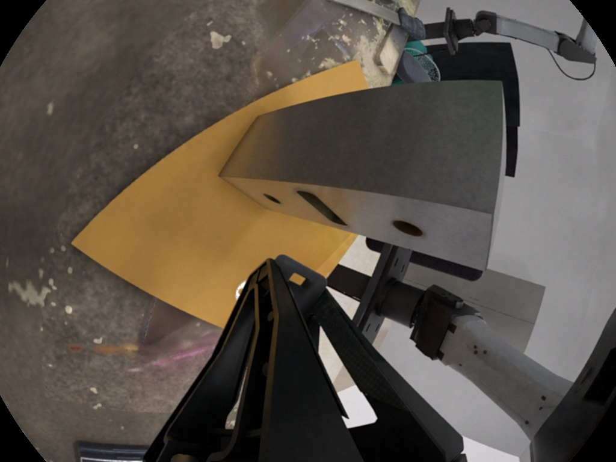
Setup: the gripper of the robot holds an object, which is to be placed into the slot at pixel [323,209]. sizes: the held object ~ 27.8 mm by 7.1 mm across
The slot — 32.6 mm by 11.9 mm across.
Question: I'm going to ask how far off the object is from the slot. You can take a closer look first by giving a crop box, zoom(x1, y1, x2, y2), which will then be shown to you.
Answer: zoom(220, 150, 430, 360)
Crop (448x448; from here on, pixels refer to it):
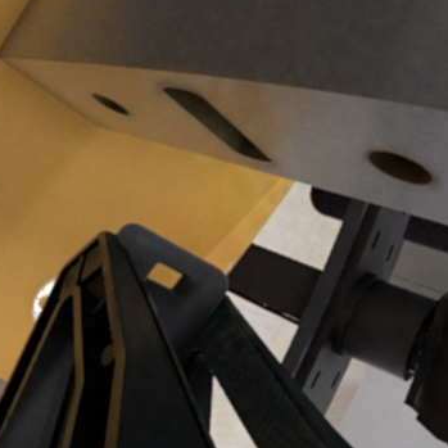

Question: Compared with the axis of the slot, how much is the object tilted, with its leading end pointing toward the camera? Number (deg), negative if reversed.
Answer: 14

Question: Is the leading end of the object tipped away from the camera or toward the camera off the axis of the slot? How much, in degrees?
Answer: 14° toward

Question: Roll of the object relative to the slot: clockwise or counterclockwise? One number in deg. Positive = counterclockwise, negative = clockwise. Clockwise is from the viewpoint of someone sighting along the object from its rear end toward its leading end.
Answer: 14

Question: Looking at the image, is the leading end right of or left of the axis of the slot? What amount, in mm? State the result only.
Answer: 4 mm right

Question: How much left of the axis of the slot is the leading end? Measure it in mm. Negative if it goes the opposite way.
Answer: -4

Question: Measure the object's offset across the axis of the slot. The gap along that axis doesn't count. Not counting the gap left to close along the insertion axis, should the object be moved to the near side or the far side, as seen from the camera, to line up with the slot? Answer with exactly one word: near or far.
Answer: far

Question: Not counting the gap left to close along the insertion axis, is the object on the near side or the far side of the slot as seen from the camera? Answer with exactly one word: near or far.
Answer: near

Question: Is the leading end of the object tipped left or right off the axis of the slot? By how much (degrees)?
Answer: 10° right

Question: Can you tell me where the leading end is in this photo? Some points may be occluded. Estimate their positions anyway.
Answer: [185, 250]

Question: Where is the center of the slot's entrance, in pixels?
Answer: [220, 127]

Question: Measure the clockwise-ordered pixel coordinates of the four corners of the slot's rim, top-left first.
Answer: [156, 85], [195, 90], [276, 165], [239, 155]

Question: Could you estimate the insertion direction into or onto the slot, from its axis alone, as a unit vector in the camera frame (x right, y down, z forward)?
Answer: [0.44, -0.88, 0.15]

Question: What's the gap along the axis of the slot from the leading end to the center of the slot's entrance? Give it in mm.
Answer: 28 mm

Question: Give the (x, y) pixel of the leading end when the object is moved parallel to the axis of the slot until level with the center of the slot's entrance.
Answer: [251, 114]

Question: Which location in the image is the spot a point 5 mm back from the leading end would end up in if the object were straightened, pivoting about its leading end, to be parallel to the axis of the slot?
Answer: [172, 275]
